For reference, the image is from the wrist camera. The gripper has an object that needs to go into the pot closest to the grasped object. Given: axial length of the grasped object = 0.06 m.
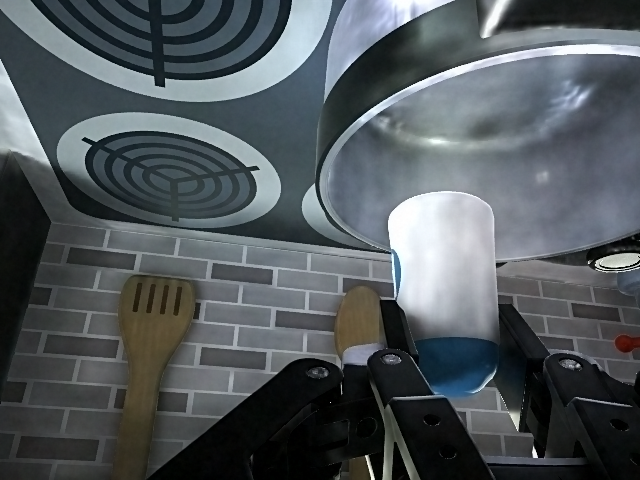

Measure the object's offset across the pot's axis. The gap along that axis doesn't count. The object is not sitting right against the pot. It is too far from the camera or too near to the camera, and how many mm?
Too far from the camera, by 6.7 mm.
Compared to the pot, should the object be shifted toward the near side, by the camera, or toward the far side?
Toward the near side, 6.7 mm.
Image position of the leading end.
(439, 213)
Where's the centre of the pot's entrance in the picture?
(511, 191)
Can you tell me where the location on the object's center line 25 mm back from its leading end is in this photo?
(444, 283)
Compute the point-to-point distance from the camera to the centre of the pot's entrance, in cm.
17.4 cm
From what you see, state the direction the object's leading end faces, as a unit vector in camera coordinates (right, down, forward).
[0.03, -0.91, 0.41]
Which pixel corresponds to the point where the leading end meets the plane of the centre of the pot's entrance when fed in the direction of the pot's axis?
(438, 209)
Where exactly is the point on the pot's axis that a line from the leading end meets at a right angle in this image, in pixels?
(511, 195)
